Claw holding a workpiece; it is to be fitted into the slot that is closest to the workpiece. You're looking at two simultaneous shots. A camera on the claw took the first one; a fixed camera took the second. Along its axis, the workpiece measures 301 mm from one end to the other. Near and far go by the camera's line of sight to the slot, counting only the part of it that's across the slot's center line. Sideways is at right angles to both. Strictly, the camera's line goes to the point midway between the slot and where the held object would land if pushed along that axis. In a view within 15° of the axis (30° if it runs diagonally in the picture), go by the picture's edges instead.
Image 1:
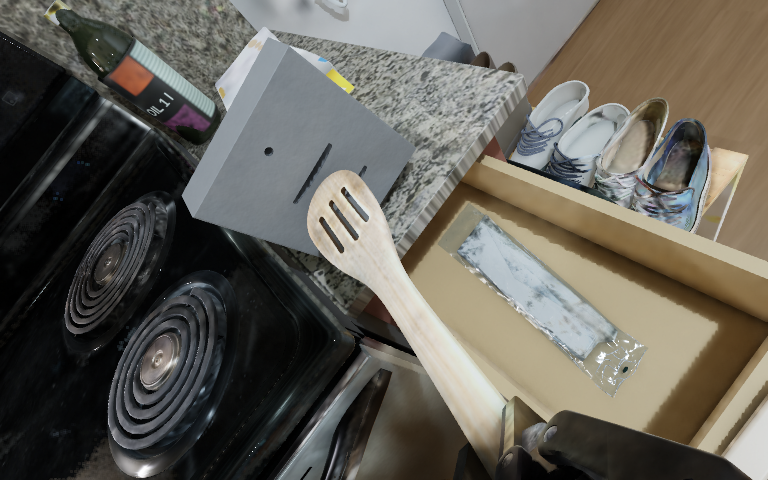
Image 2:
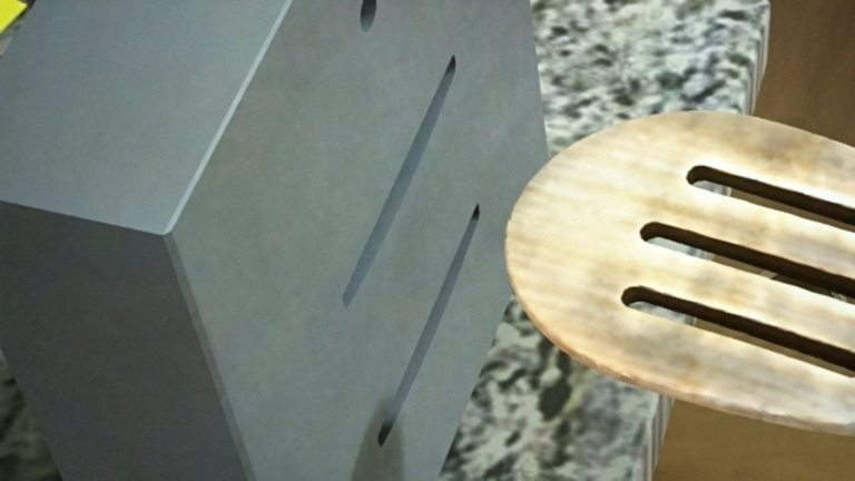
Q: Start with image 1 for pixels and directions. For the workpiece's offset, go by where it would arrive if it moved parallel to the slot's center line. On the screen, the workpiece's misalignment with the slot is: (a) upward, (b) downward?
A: (b) downward
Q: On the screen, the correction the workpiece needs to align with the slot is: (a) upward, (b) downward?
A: (a) upward
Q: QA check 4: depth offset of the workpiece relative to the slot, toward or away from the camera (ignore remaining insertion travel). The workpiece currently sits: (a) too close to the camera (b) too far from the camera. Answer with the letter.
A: a
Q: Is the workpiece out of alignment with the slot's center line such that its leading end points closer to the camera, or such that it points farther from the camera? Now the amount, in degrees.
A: farther, 1°
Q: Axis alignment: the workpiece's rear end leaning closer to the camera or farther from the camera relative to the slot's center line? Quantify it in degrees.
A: closer, 1°
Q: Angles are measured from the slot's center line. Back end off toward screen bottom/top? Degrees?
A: Toward screen bottom, 8°
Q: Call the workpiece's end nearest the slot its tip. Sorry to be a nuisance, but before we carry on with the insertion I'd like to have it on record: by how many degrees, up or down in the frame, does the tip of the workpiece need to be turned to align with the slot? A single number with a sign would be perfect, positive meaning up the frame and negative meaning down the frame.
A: -8°
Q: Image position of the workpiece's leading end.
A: x=320, y=186
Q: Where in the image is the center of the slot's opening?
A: x=313, y=174
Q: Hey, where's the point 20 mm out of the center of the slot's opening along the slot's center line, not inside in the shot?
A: x=324, y=184
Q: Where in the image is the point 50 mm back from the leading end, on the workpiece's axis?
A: x=345, y=222
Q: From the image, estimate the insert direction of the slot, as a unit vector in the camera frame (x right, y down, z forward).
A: [-0.56, -0.50, 0.66]
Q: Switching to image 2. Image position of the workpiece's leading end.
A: x=519, y=200
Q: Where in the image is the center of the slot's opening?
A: x=402, y=182
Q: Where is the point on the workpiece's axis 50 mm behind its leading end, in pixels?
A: x=796, y=277
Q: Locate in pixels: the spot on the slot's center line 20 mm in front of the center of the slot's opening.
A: x=510, y=203
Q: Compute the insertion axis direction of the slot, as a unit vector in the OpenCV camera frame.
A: [-0.93, -0.19, 0.30]
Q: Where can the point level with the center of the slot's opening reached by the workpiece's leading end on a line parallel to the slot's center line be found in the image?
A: x=394, y=175
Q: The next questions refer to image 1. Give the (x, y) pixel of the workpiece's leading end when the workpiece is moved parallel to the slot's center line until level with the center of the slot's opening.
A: x=307, y=175
